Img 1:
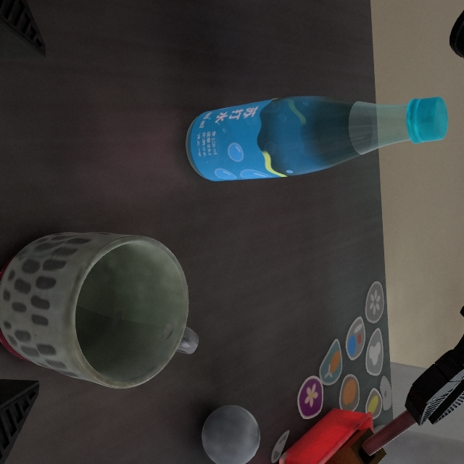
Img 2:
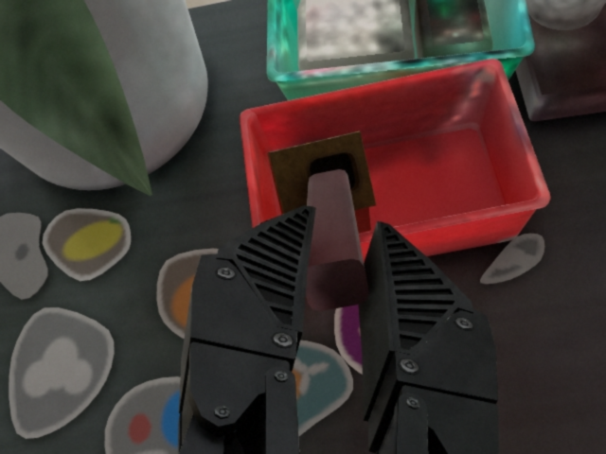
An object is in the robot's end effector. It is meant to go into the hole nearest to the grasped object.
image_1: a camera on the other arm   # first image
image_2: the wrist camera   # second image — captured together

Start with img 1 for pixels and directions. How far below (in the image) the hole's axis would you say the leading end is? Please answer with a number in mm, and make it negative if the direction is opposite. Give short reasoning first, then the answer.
Leading end at (368, 447), hole at (366, 453)
Gap along the axis ≈ 4.1 mm
Pushed straight in, it lands at (366, 448)
Its miss has a component of 5.6 px up in the image
Scale that way ≈ 0.88 px/mm
Offset = 5.6 / 0.88 = 6.4 mm
=> -6.4
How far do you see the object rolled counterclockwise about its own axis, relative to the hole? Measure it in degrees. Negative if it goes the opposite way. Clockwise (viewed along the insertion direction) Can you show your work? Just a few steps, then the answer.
Across its leading end, its midline runs from (364, 442) to (373, 453)
Matched to the hole, that would run from (364, 442) to (373, 452)
So it's rolled about 1° clockwise
=> -1
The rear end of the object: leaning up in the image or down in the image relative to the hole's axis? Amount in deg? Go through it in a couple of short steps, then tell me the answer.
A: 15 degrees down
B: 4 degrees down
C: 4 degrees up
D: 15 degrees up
Leading end at (368, 447)
50 mm back along its center line: (394, 428)
If it were straight, that would be at (397, 440)
The difference has a component of 12.0 px up in the image
At about 0.92 px/mm, that's 12.0 / 0.92 = 13.0 mm
Its rear end leans asin(13.0 / 50) = 15° that way, so its leading end points down in the image
=> D
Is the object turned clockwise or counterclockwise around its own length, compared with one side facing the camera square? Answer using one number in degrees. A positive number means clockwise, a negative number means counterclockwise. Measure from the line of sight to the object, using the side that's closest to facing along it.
-7
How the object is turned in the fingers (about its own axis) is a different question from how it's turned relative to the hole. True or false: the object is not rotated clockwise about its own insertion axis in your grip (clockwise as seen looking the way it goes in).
True
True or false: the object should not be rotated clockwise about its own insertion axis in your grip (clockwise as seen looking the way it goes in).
False
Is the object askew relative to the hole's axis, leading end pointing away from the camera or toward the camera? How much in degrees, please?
5 degrees toward
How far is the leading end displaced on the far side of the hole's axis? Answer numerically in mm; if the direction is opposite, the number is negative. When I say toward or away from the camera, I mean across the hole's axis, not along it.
2.2
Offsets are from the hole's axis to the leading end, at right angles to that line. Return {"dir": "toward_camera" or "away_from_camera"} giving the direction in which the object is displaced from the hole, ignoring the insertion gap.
{"dir": "away_from_camera"}
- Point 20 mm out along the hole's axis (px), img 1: (377, 451)
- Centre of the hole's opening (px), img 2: (334, 175)
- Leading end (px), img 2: (329, 187)
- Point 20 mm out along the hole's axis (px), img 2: (341, 175)
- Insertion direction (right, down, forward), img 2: [-0.11, -0.10, 0.99]
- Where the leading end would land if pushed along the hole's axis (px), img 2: (328, 186)
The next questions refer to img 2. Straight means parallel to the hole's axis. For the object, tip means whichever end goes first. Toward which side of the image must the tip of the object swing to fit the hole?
Left
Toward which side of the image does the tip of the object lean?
Right
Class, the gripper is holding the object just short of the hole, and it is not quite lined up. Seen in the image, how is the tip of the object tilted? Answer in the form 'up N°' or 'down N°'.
up 14°
